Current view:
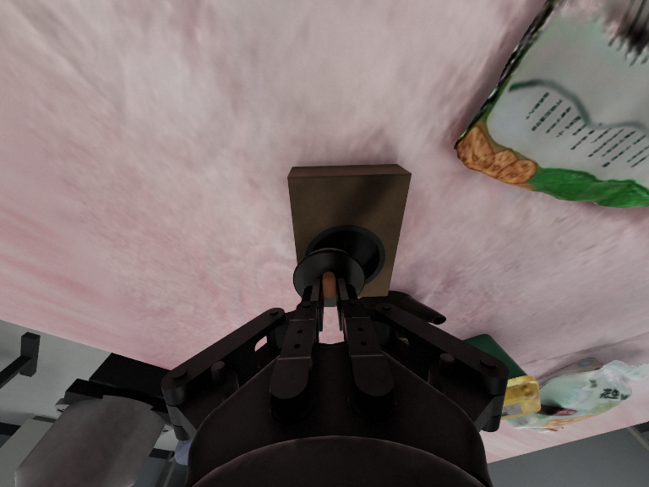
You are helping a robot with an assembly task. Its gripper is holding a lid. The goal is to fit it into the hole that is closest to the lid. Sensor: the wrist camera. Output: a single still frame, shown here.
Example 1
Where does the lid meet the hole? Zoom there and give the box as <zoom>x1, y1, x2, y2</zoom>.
<zoom>250, 160, 440, 350</zoom>
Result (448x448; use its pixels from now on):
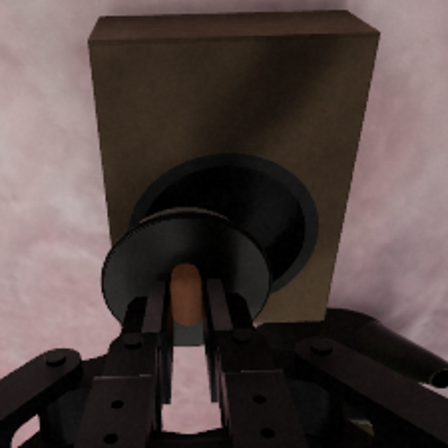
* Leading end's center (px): [185, 262]
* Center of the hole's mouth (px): [223, 238]
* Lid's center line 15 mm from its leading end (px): [186, 290]
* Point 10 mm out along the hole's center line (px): [226, 255]
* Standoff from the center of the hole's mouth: 3.5 mm
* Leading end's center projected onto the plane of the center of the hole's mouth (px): [185, 256]
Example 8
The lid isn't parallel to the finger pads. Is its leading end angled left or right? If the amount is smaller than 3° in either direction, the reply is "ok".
ok
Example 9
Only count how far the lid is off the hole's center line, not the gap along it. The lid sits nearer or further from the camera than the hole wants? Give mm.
Further, 6.7 mm.
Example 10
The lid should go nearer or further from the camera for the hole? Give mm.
Nearer, 6.7 mm.
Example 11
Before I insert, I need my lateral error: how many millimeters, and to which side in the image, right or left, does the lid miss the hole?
14.8 mm, left
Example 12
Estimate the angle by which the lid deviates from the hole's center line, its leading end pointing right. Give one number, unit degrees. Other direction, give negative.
0
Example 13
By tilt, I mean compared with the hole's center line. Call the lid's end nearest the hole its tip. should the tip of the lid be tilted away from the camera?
no
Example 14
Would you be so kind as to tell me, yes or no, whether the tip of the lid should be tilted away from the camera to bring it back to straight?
No
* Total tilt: 2°
